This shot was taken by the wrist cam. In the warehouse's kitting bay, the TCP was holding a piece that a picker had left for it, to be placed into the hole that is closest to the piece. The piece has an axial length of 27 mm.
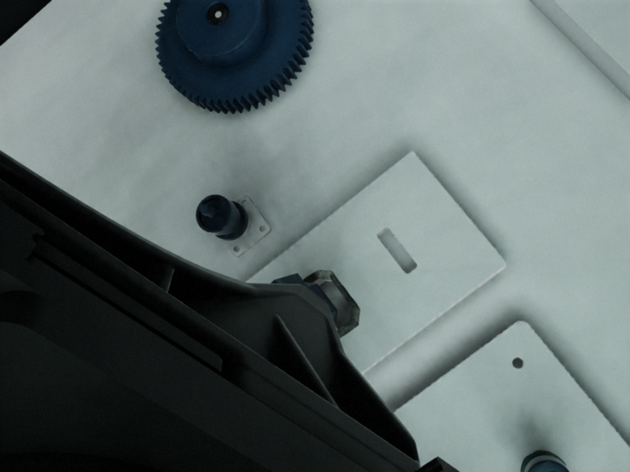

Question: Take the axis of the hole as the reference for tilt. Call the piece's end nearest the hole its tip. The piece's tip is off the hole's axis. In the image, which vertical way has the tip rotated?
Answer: Up
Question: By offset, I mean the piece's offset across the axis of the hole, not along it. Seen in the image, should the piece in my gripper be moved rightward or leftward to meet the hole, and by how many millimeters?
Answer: Rightward, 3.0 mm
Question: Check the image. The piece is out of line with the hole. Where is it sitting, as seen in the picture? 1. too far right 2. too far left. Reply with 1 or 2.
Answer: 2
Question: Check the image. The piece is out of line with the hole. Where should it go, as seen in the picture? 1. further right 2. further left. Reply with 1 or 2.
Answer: 1
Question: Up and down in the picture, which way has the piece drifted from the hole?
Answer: Down
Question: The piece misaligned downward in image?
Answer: Yes
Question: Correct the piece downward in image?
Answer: No
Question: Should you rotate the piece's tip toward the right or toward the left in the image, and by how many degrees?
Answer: Toward the left, 9°
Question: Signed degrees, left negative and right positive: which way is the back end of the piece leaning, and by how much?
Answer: -9°
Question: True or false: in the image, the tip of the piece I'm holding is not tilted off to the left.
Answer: True
